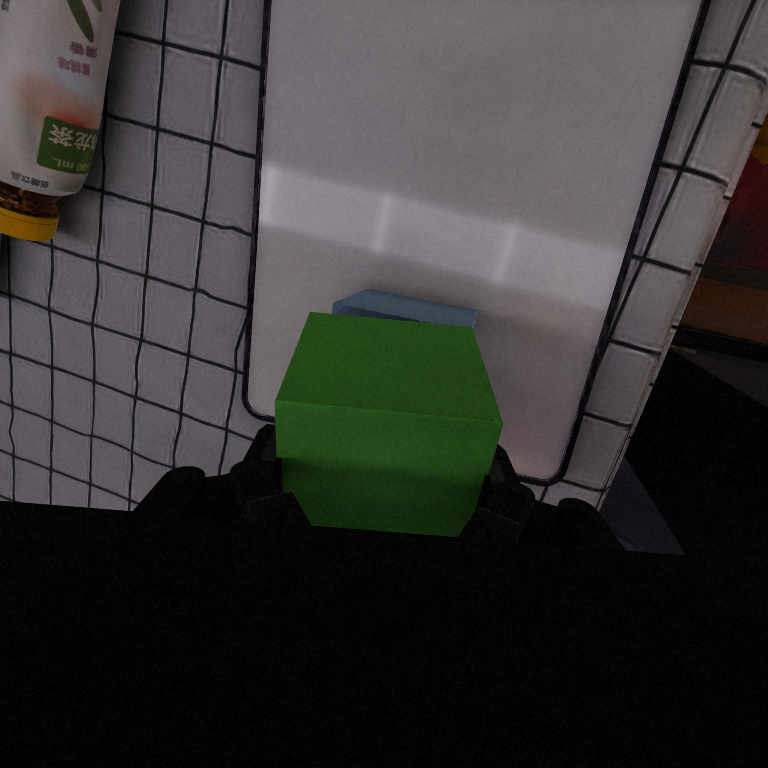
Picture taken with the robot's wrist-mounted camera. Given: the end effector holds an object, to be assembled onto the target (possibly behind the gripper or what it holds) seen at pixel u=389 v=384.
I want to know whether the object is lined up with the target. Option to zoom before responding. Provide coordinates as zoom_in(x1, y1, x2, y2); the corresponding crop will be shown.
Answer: zoom_in(220, 230, 520, 530)
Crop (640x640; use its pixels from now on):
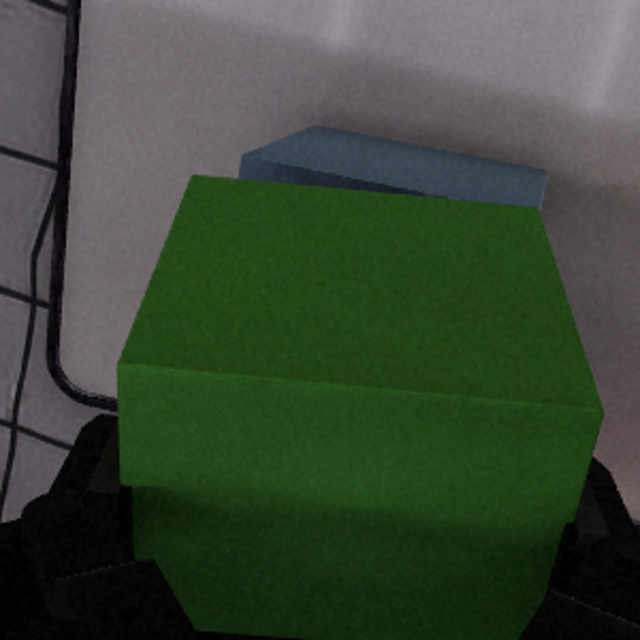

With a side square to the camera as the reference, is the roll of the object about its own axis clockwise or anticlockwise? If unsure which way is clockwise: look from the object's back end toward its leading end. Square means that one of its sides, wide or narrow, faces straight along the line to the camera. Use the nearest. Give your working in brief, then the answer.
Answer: Across its leading end, its midline runs from (189, 319) to (509, 348)
Square to the camera, that would run from (189, 327) to (510, 340)
So it's rolled about 3° clockwise
Answer: Clockwise

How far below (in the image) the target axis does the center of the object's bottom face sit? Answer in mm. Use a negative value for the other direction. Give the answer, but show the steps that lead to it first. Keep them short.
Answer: Leading end at (350, 333), target at (361, 329)
Gap along the axis ≈ 15.0 mm
Pushed straight on, it lands at (363, 315)
Its miss has a component of 14.2 px toward the top of the picture
Scale that way ≈ 4.04 px/mm
Offset = 14.2 / 4.04 = 3.5 mm
Answer: -3.5

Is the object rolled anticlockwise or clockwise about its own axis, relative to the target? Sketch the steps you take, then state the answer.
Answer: Across its leading end, its midline runs from (189, 319) to (509, 348)
Matched to the target, that would run from (189, 312) to (508, 354)
So it's rolled about 3° anticlockwise
Answer: Anticlockwise

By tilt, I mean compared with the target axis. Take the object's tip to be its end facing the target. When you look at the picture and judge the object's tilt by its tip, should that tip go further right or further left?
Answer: The tip should go further right.

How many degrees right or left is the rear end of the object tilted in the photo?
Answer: 10° right.

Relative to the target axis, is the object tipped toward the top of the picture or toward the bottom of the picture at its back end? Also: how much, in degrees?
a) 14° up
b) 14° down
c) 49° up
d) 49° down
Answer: b

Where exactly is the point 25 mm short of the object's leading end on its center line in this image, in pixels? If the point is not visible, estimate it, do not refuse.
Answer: (347, 399)

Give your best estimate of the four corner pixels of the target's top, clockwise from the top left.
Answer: (239, 151), (543, 214), (477, 497), (203, 428)

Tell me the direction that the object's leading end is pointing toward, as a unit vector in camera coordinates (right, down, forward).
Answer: [0.02, -0.52, 0.85]

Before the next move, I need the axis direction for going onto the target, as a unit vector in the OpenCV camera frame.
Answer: [0.21, -0.29, 0.93]

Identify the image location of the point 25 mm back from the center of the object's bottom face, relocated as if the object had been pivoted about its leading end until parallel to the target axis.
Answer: (324, 370)

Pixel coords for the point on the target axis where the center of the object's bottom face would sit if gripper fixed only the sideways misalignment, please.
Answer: (348, 348)
